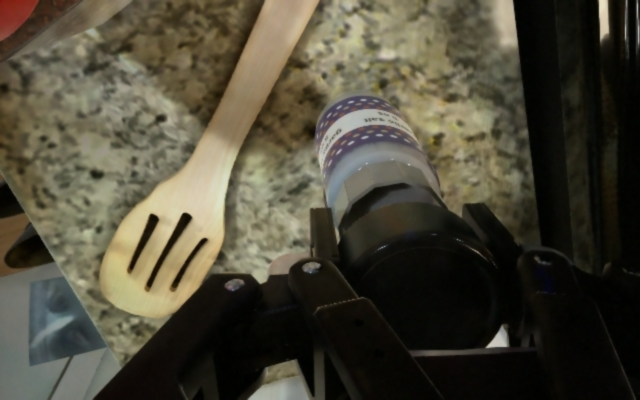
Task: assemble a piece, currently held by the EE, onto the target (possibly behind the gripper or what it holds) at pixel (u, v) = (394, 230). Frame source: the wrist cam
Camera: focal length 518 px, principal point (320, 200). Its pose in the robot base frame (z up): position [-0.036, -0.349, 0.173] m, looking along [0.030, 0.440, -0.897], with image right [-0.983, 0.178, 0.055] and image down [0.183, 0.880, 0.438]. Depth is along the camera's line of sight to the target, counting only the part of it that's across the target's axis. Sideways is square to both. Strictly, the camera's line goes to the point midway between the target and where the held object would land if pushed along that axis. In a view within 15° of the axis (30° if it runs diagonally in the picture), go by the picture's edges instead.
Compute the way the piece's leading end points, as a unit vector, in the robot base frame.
[0.00, 0.05, -1.00]

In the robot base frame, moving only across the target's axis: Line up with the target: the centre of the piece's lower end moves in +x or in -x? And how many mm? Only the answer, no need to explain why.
1.2 mm -x

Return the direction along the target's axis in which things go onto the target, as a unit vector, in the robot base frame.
[0.00, 0.00, -1.00]

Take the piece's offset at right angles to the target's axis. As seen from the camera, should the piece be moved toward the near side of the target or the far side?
far

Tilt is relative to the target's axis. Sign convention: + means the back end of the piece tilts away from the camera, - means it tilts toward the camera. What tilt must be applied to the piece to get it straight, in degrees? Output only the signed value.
+3

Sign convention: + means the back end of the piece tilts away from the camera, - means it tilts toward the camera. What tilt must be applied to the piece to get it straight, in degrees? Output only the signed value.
+3

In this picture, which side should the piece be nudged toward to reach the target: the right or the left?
It should be nudged toward the right.
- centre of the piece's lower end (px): (406, 268)
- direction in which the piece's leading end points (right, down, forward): [-0.04, -0.39, 0.92]
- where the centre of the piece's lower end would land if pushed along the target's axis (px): (389, 223)
